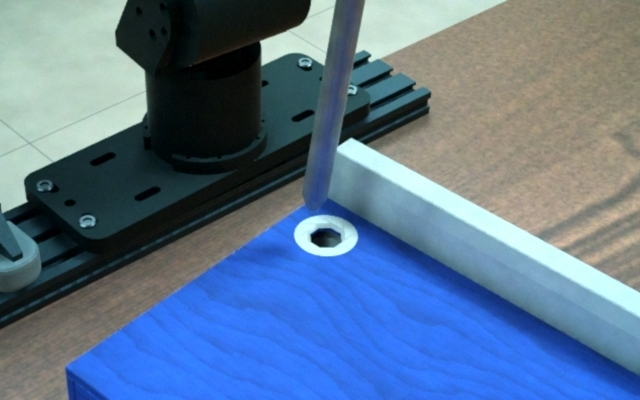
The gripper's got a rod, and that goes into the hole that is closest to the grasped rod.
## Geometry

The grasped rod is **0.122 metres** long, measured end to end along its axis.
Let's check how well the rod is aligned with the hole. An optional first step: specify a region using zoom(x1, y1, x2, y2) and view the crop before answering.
zoom(220, 130, 390, 300)
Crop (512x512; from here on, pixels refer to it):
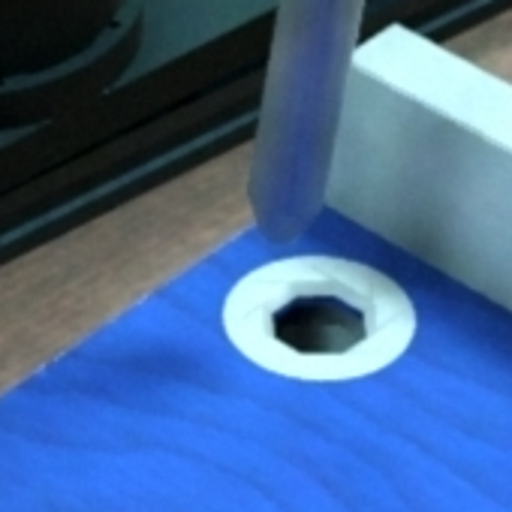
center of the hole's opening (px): (319, 317)
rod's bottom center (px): (278, 236)
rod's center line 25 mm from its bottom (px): (320, 10)
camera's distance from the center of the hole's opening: 37.8 cm
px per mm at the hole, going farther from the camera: 6.8
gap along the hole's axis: 12 mm
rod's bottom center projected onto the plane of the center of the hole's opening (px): (274, 334)
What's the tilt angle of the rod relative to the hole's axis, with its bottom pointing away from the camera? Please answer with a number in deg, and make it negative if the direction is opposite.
-3
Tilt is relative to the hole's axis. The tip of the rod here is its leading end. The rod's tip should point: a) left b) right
b
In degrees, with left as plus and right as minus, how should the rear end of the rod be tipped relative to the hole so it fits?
+6°
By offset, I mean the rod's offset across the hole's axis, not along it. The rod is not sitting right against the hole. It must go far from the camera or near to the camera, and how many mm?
Far from the camera, by 3 mm.
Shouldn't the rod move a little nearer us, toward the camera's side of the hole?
No
